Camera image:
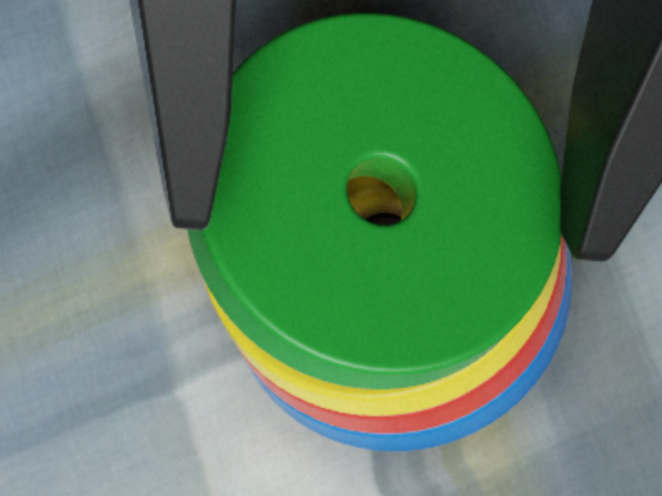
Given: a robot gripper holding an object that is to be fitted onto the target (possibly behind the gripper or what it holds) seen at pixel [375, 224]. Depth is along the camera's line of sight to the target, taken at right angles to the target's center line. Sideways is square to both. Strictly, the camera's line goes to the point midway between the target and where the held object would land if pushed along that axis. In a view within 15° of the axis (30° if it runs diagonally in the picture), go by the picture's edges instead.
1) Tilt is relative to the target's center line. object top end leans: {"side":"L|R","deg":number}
{"side":"R","deg":19}

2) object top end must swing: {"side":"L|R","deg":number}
{"side":"L","deg":19}

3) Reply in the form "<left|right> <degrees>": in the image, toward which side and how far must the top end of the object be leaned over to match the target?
left 19

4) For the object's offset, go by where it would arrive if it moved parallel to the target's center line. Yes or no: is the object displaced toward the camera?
Yes

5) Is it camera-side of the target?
Yes.

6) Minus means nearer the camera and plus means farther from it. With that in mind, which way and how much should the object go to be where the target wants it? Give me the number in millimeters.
+2.6 mm

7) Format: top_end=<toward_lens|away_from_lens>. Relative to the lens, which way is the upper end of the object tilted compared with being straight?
top_end=toward_lens
